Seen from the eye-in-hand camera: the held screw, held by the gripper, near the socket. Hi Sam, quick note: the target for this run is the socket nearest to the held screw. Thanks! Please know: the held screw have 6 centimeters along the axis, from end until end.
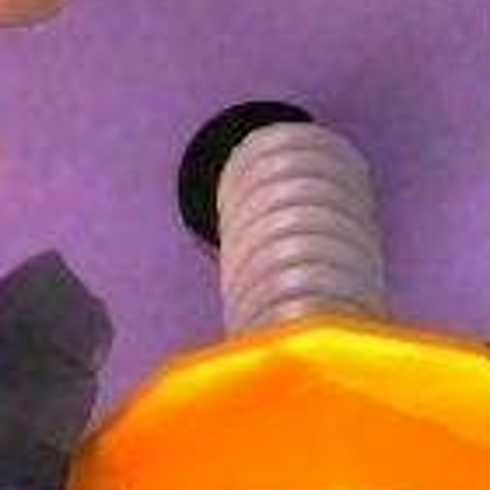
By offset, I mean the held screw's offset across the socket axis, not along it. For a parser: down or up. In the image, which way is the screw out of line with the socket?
up

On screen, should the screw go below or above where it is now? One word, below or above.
below

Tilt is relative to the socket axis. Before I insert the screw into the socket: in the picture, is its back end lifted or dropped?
Dropped

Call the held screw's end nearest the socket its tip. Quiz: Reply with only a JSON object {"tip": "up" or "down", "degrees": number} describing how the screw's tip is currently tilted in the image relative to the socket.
{"tip": "up", "degrees": 21}

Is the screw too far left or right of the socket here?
right

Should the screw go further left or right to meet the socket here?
left

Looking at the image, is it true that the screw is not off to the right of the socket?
No

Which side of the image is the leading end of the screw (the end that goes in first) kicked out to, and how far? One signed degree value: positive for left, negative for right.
-3°

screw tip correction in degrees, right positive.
-3

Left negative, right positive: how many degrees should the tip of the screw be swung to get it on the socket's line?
-3°
